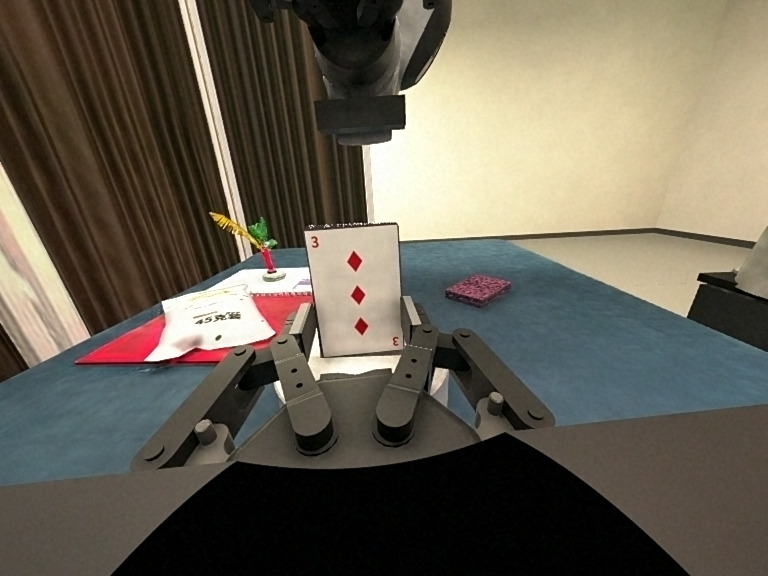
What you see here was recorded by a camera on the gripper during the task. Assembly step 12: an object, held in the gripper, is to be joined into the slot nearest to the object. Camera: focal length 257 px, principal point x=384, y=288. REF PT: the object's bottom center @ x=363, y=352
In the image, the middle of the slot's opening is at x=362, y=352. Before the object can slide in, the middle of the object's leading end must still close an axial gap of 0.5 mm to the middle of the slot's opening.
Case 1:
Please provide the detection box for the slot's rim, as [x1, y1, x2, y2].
[319, 347, 408, 358]
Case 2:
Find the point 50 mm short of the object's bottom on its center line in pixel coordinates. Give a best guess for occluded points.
x=357, y=286
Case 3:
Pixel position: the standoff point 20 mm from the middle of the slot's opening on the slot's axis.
x=360, y=328
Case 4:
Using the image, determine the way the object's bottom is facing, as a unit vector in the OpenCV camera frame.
[0.05, 0.95, 0.29]
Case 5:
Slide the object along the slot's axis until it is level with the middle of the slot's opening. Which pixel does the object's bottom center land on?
x=363, y=352
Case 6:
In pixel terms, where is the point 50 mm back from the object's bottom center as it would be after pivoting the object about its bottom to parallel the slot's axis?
x=356, y=288
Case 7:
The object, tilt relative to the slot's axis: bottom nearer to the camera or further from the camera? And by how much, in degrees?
Nearer, 4°
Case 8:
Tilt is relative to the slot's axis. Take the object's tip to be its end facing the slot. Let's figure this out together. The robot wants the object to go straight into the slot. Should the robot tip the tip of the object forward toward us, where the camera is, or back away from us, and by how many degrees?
Back away from us, 4 degrees.
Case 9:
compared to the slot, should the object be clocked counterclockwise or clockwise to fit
clockwise
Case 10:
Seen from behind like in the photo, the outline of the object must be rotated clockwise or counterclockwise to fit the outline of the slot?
clockwise
